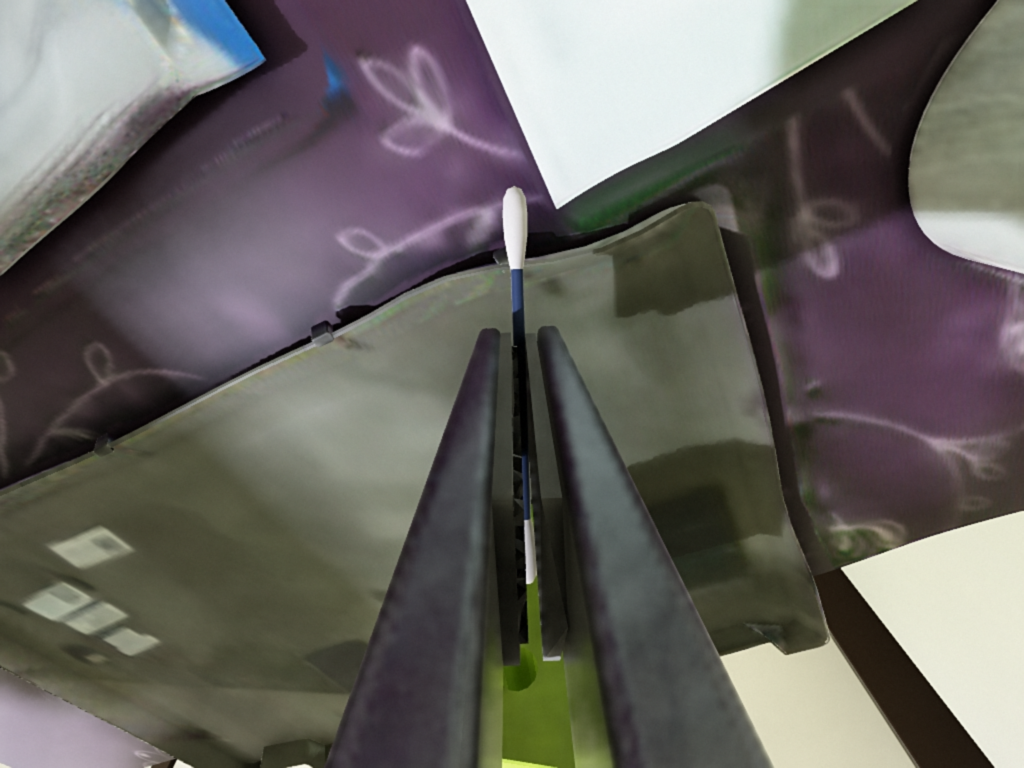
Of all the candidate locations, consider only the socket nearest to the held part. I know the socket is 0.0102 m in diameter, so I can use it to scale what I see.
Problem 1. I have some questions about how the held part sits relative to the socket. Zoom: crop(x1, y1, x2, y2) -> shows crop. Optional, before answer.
crop(360, 390, 670, 700)
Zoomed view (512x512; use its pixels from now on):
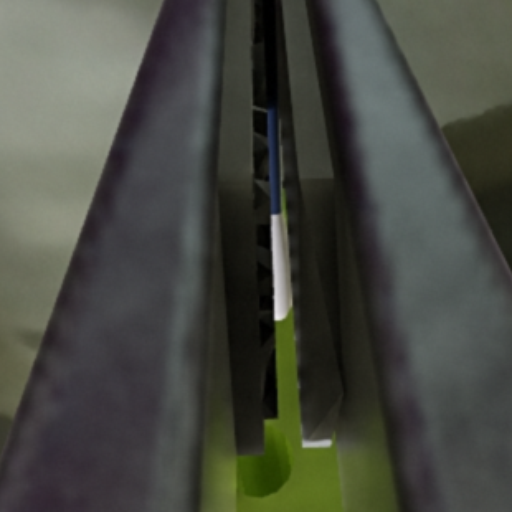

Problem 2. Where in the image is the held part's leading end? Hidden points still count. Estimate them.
[276, 318]

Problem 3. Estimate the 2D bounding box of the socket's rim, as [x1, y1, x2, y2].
[225, 424, 293, 497]

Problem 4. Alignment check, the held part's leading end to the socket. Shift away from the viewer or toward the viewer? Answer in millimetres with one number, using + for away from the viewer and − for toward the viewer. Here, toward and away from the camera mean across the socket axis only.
-1

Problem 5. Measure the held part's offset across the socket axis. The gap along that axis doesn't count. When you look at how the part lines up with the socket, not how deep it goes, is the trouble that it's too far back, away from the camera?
Yes

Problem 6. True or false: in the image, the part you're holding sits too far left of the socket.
False

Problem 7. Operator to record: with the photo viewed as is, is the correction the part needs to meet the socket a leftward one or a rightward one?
Leftward

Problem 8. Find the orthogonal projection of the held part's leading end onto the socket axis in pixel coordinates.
[233, 336]

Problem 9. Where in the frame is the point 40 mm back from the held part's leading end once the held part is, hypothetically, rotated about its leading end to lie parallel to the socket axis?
[235, 70]

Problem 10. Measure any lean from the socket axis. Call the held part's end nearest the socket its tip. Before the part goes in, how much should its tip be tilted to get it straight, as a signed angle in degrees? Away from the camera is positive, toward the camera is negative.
+19.4°

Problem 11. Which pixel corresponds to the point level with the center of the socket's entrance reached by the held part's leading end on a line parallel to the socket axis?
[297, 442]

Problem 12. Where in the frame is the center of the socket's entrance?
[259, 459]

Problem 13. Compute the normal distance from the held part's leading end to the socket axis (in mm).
6 mm
